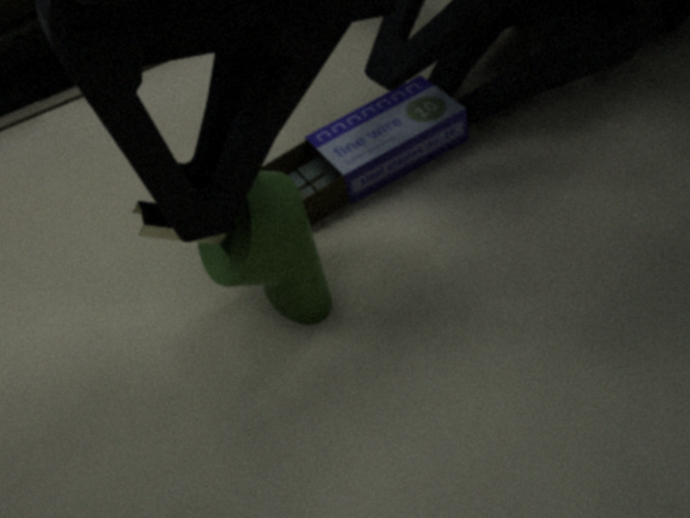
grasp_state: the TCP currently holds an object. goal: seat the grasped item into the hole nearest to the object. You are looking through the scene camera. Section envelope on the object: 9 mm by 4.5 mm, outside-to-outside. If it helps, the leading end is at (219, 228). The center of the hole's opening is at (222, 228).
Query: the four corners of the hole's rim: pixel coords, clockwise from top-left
(216, 201), (237, 227), (228, 256), (208, 230)

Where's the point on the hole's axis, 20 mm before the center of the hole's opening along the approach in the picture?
(159, 228)

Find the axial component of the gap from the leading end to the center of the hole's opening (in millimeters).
2.6 mm

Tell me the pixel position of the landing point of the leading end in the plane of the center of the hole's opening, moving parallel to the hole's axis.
(227, 227)

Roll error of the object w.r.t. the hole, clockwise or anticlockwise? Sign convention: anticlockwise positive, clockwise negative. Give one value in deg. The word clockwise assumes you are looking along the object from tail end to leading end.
-17

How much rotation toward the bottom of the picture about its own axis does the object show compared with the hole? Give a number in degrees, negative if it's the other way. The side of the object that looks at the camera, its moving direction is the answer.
+17

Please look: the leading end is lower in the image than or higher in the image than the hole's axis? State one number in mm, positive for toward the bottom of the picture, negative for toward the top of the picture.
-0.2

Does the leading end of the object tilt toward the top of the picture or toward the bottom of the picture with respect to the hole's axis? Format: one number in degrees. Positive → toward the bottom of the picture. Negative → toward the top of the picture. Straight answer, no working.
+6

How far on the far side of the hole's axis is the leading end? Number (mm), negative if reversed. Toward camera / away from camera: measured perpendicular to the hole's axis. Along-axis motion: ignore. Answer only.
-2.9

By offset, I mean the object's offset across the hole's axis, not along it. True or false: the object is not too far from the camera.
True
